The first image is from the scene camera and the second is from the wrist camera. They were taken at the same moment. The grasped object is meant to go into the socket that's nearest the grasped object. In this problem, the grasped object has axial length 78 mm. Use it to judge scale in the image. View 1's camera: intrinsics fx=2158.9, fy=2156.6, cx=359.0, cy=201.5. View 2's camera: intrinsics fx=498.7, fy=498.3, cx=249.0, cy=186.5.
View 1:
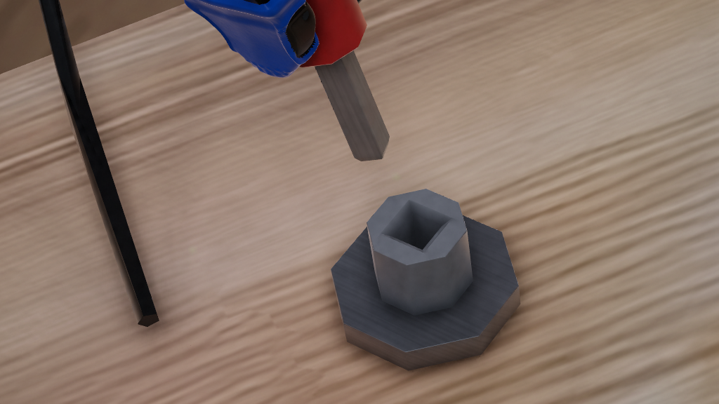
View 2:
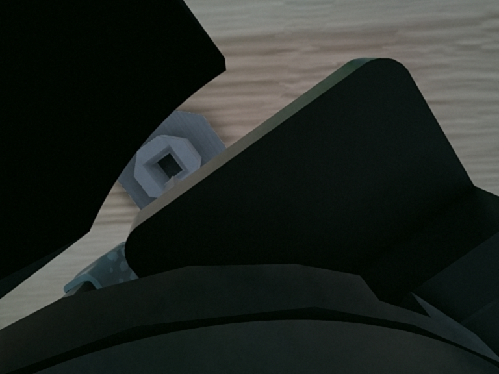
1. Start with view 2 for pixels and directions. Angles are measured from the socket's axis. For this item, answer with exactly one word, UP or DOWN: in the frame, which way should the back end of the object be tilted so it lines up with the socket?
UP

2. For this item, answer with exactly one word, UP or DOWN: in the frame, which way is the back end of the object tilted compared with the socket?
DOWN

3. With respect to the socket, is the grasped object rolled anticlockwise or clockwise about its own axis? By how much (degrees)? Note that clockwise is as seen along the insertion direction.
Anticlockwise, 22°

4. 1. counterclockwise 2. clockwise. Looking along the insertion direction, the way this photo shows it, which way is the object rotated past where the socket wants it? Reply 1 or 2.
1

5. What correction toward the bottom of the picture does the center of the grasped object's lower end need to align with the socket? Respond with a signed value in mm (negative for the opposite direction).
-4.4

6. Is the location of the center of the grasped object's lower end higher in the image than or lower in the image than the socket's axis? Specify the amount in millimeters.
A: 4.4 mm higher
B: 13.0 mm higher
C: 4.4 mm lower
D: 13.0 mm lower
C
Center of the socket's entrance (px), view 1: (416, 225)
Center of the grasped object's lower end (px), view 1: (374, 153)
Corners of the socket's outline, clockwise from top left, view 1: (409, 201), (449, 218), (423, 250), (383, 233)
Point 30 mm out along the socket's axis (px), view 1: (404, 144)
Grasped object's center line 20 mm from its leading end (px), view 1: (347, 89)
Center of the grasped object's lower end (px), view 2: (176, 187)
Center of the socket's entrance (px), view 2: (166, 168)
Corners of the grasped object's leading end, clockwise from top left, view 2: (172, 174), (190, 184), (179, 201), (161, 191)
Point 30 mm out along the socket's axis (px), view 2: (154, 176)
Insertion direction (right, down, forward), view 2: [-0.04, -0.12, 0.99]
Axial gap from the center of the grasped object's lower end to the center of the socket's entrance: 25.7 mm
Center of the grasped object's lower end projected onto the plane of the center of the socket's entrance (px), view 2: (183, 179)
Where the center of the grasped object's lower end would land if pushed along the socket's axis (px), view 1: (385, 222)

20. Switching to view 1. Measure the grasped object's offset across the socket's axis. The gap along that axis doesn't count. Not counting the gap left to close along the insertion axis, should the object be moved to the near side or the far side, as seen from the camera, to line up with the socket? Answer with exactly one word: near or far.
near

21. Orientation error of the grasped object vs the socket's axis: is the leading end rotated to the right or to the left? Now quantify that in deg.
Right, 12°

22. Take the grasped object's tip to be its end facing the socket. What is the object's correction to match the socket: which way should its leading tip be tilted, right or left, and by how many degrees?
Left, 12 degrees
